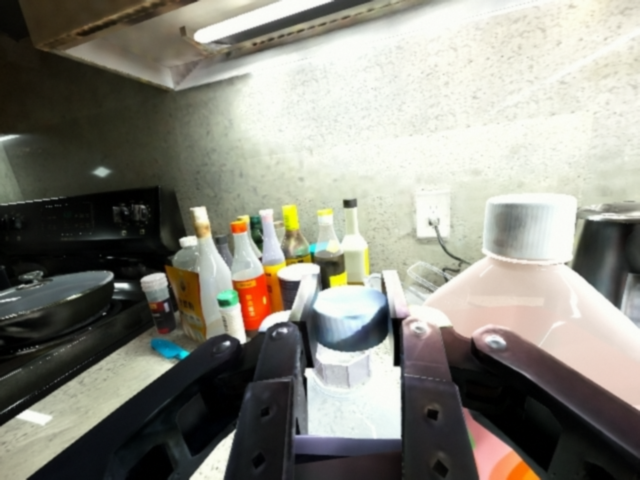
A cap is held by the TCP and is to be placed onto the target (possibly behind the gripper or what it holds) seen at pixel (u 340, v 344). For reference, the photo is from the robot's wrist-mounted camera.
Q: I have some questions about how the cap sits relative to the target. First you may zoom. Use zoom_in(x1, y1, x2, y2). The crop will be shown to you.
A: zoom_in(300, 260, 430, 390)
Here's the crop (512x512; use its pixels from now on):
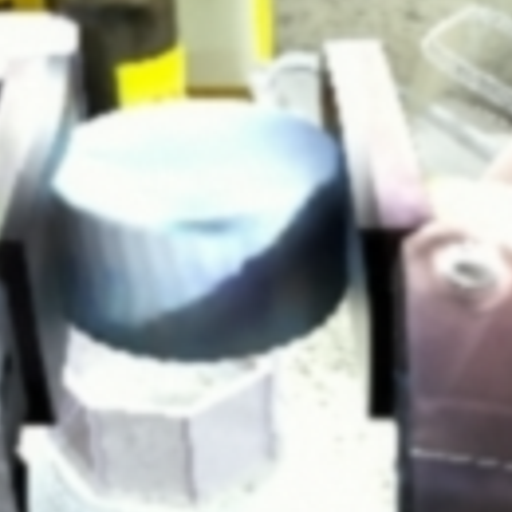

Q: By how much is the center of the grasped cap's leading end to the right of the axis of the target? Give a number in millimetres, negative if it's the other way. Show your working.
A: Lower end at x=197, y=273, target at x=159, y=332
Gap along the axis ≈ 6.9 mm
Pushed straight on, it lands at x=201, y=327
Its miss has a component of 42.9 px to the right
Scale that way ≈ 9.0 px/mm
Offset = 42.9 / 9.0 = 4.8 mm
Answer: 4.8

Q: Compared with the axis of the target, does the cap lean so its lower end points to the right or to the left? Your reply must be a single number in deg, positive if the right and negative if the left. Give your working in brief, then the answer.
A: Lower end at x=197, y=273
10 mm back along its center line: x=190, y=188
If it were straight, that would be at x=190, y=191
The difference has a component of 0.9 px to the right
At about 9.34 px/mm, that's 0.9 / 9.34 = 0.1 mm
Its back end leans asin(0.1 / 10) = 1° that way, so its lower end points to the left
Answer: -1

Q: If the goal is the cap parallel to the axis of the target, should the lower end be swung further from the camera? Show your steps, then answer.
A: Lower end at x=197, y=273
10 mm back along its center line: x=190, y=188
If it were straight, that would be at x=190, y=191
The difference has a component of 2.4 px further from the camera
At about 4.74 px/mm, that's 2.4 / 4.74 = 0.5 mm
Its back end leans asin(0.5 / 10) = 3° that way, so its lower end points nearer to the camera
Answer: Yes

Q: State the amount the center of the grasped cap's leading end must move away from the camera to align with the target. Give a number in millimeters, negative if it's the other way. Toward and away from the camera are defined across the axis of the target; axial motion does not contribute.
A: -0.3

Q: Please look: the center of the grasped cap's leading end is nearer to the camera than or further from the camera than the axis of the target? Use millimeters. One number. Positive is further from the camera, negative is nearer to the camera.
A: 0.3
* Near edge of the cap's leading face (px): x=209, y=366
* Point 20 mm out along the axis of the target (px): x=143, y=169
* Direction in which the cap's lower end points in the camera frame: [0.09, 0.98, 0.19]
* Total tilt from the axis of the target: 3°
